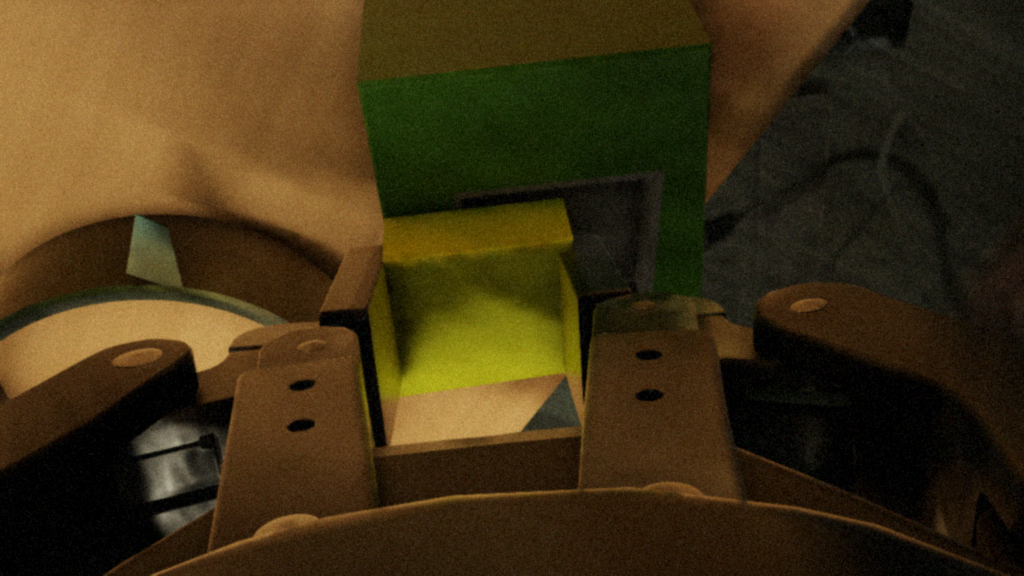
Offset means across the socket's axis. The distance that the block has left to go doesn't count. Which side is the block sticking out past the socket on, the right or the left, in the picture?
left
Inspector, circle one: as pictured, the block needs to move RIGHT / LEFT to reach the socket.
Right
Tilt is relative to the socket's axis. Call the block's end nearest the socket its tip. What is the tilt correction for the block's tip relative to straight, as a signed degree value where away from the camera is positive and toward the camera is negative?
-5°
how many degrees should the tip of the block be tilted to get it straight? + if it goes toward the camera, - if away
+5°
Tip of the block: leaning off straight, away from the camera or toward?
Away
